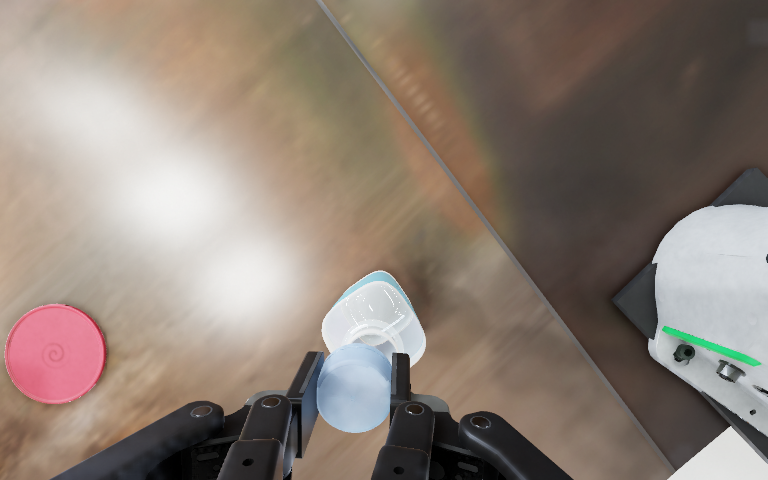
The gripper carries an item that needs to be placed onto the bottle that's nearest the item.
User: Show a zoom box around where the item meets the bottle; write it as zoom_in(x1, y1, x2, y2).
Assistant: zoom_in(300, 290, 430, 420)
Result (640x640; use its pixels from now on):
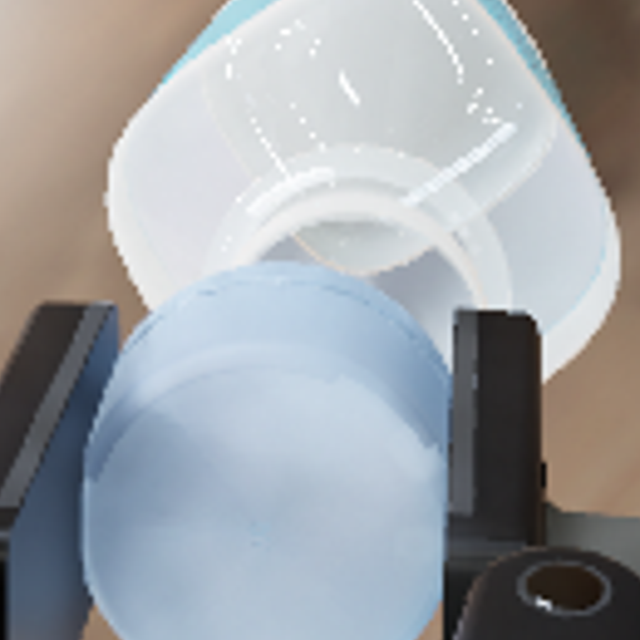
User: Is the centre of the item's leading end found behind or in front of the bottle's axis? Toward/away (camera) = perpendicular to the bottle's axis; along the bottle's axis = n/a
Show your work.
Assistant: Leading end at (283, 430), bottle at (350, 351)
Gap along the axis ≈ 16.9 mm
Pushed straight on, it lands at (295, 367)
Its miss has a component of 24.0 px away from the viewer
Scale that way ≈ 10.61 px/mm
Offset = 24.0 / 10.61 = 2.3 mm
=> behind
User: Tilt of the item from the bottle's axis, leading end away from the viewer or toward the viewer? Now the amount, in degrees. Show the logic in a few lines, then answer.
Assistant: If it were straight, the item would be seen about 20° from end-on
It's seen about 29° from end-on
Its back end leans 29 - 20 = 9° away from the viewer, so its leading end points toward the viewer
=> toward, 9°
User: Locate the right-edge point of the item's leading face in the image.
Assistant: (462, 458)
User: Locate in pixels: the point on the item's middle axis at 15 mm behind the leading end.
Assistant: (264, 527)
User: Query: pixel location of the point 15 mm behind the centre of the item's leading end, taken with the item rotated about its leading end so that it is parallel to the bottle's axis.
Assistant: (269, 498)
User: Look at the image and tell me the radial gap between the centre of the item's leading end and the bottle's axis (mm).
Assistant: 5.4 mm
